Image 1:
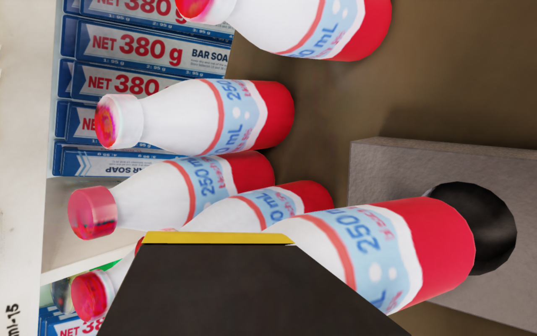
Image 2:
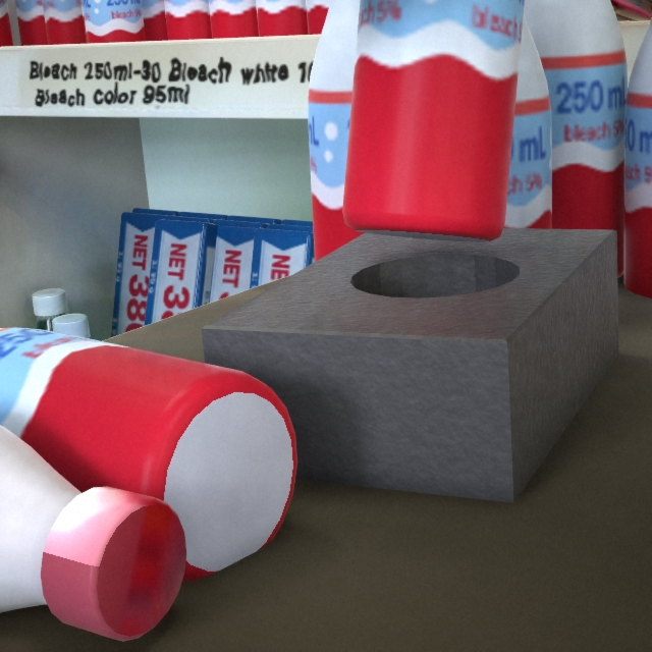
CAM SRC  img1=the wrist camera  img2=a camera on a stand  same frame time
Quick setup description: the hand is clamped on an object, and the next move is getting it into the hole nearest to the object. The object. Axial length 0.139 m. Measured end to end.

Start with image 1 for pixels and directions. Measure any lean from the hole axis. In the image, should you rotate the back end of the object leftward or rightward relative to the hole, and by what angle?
Rightward, 16°
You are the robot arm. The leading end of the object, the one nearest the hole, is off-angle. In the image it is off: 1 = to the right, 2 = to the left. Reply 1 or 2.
1
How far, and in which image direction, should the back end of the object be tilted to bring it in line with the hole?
16° to the right
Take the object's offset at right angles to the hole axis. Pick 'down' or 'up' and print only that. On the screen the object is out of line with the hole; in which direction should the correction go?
up
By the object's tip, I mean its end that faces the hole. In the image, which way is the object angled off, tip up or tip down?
Tip down
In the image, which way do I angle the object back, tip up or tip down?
Tip up
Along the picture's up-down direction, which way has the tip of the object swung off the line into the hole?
Downward
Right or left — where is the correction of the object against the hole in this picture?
Right
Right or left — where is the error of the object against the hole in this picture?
Left
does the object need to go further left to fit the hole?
no
